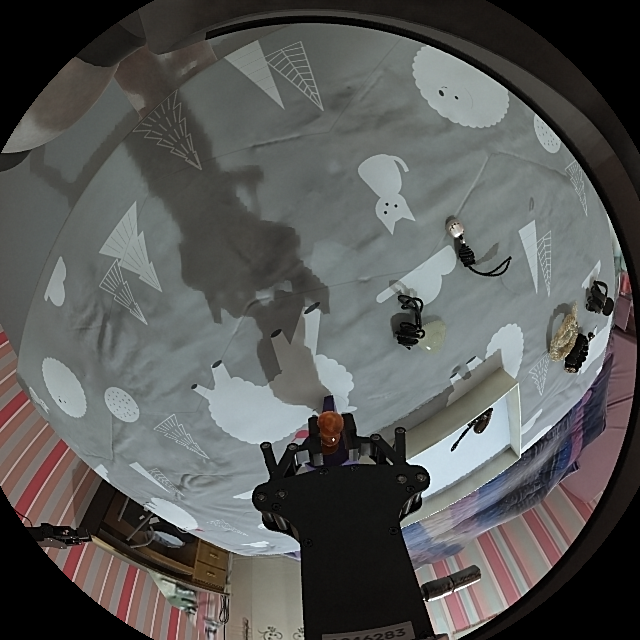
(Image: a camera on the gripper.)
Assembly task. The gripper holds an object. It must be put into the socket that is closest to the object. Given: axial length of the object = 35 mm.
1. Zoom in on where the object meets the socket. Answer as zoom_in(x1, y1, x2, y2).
zoom_in(290, 390, 390, 490)
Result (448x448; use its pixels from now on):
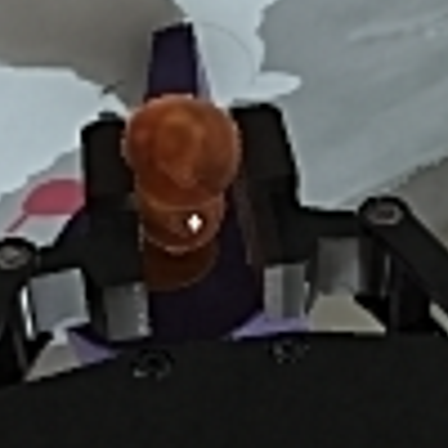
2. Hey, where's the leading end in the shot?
(177, 245)
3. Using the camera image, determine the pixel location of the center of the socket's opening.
(167, 254)
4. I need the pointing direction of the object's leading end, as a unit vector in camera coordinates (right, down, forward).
[0.01, 0.88, 0.47]
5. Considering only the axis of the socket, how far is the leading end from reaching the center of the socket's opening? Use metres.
0.0042 m
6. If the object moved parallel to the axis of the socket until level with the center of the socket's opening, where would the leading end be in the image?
(182, 259)
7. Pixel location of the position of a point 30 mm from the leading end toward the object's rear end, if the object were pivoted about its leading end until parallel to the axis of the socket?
(139, 127)
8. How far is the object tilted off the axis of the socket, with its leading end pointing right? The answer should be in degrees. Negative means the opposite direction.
-10
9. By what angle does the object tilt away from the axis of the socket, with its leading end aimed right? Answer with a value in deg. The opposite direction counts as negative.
-10
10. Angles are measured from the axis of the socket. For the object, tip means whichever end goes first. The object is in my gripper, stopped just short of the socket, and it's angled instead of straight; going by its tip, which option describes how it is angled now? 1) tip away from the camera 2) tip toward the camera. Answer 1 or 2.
1
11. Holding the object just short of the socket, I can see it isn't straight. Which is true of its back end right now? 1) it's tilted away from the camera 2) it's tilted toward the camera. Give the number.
2
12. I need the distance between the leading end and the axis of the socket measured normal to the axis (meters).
0.0031 m
